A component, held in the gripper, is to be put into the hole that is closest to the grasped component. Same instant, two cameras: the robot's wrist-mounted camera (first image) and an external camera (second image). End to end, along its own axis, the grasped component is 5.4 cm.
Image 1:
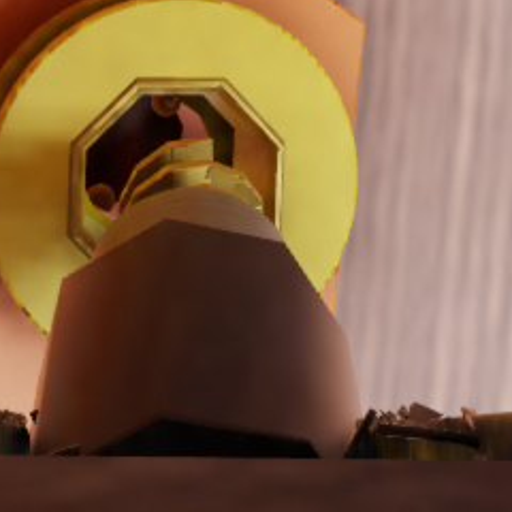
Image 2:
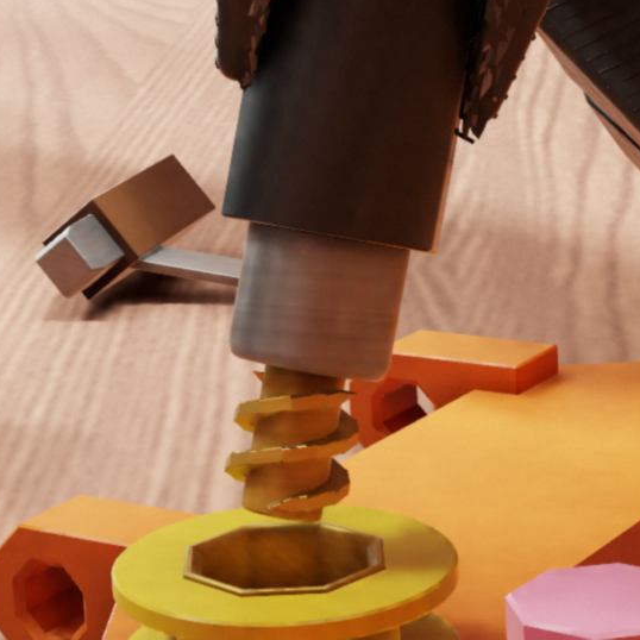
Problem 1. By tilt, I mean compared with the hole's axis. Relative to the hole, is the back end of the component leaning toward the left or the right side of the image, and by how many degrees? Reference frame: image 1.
Toward the left side, 14 degrees
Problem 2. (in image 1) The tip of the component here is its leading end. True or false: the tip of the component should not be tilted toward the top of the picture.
True
